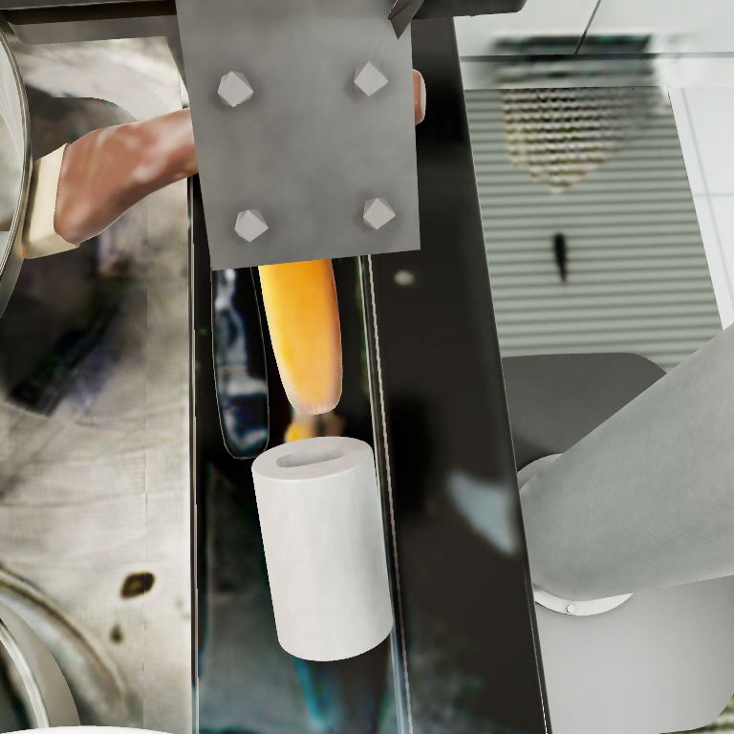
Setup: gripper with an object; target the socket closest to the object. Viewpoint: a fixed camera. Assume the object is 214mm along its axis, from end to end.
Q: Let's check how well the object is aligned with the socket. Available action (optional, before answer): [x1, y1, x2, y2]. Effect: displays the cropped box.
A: [140, 220, 460, 540]
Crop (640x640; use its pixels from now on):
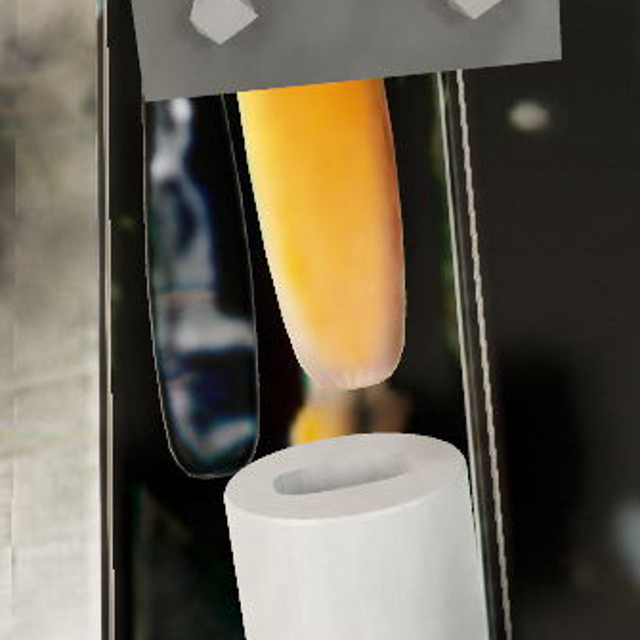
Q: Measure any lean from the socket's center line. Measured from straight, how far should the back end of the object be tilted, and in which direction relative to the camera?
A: 3°, toward the camera
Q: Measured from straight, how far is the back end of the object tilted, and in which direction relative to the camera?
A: 3°, away from the camera
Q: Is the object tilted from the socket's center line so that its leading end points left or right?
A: Right
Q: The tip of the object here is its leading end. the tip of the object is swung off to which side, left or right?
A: right
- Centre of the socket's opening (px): (345, 473)
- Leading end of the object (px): (356, 383)
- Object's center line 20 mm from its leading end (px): (329, 222)
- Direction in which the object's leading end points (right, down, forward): [0.15, 0.97, 0.19]
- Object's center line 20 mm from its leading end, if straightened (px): (335, 223)
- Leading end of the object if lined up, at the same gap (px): (333, 388)
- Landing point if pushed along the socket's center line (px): (367, 468)
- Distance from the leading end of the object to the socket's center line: 2.9 mm
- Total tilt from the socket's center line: 3°
